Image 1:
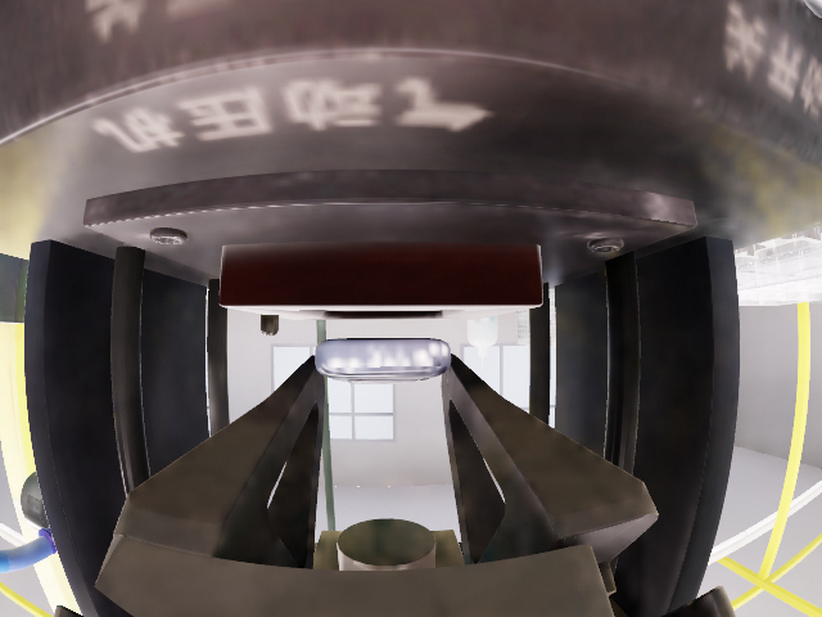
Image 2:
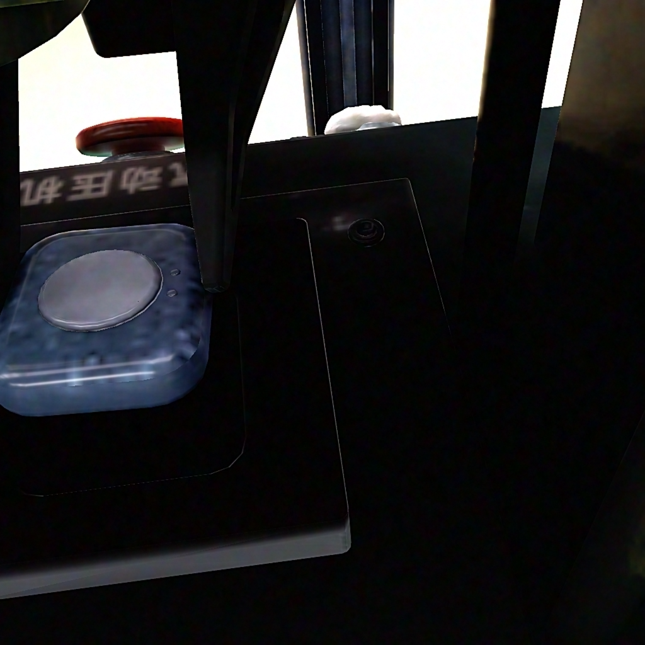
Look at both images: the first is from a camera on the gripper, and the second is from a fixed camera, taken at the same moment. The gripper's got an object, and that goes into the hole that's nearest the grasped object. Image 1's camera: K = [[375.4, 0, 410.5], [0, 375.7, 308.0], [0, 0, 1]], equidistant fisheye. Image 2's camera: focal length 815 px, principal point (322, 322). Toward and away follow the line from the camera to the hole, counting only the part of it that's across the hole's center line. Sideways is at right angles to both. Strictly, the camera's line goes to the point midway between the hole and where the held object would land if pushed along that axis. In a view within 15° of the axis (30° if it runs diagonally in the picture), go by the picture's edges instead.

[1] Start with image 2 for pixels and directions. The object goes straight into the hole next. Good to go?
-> No. Swing the object's back end 4 degrees left and 8 degrees to the near side, pivoting on its leading end. Move the object 2 mm to the near side. Then slide it straight in.
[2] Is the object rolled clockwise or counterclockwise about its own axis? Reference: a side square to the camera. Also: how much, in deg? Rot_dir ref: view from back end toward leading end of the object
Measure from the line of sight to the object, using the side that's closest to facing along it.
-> 20 degrees clockwise
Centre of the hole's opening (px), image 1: (382, 315)
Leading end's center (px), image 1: (381, 347)
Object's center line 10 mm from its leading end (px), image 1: (382, 378)
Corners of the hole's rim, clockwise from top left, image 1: (290, 309), (471, 309), (444, 318), (324, 318)
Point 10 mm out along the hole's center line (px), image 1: (382, 345)
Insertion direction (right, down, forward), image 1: [-0.01, -1.00, 0.07]
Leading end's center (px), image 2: (113, 329)
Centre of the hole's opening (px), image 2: (128, 369)
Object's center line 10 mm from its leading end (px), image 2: (100, 290)
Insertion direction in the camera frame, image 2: [0.06, 0.62, 0.78]
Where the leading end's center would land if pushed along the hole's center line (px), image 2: (127, 360)
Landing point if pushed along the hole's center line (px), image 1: (381, 314)
